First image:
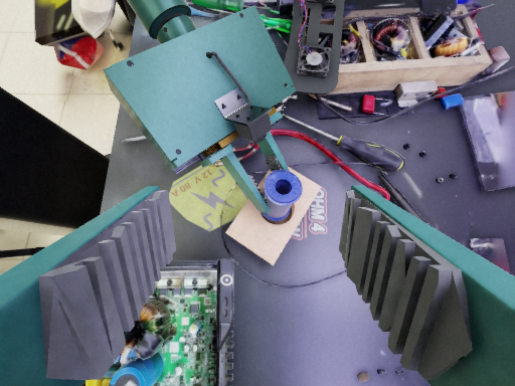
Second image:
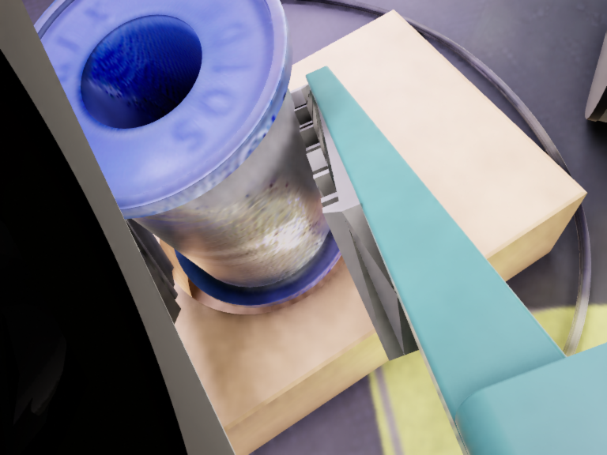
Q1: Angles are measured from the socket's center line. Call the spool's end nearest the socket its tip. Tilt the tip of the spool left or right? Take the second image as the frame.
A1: Left

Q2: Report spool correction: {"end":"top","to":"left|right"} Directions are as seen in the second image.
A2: {"end":"top","to":"right"}

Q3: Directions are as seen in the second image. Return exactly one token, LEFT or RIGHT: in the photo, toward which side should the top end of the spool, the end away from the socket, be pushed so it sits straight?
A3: RIGHT

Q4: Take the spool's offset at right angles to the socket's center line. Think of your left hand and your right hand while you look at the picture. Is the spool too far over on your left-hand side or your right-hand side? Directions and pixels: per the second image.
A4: It's too far over on the right-hand side.

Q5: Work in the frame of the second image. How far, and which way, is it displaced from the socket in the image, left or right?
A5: 1 mm right

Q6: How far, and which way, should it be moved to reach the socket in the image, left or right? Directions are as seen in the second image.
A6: 1 mm left

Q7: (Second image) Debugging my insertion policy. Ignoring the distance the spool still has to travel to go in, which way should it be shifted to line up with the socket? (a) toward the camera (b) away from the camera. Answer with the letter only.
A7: b

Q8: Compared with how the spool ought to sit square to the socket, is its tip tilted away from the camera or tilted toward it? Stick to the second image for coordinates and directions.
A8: Away from the camera

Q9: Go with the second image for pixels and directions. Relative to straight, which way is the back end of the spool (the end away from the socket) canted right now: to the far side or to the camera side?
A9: Camera side

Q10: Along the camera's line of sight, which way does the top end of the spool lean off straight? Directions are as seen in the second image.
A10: Toward the camera
